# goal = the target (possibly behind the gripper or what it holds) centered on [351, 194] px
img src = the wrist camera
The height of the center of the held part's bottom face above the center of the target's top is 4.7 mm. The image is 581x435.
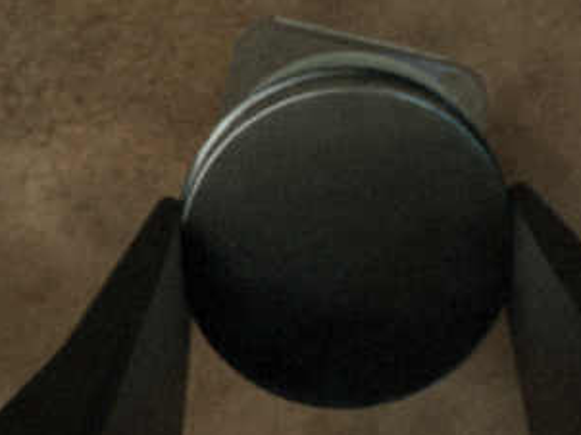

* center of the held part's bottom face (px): (345, 230)
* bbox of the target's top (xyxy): [208, 53, 490, 332]
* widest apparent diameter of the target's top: 284 px
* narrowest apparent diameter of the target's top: 276 px
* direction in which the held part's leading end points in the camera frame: [-0.08, -0.21, 0.97]
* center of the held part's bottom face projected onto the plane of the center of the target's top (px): (343, 222)

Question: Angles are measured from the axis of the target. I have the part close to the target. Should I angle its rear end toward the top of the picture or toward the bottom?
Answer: Top

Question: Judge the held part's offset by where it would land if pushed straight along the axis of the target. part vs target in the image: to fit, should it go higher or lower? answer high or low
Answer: high

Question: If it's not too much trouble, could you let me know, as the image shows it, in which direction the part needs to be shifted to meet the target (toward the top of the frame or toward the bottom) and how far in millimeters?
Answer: Toward the top of the frame, 3.9 mm

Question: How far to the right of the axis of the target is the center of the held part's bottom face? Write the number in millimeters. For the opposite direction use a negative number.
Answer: -1.1

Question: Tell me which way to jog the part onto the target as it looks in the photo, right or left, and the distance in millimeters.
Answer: Right, 1.1 millimeters
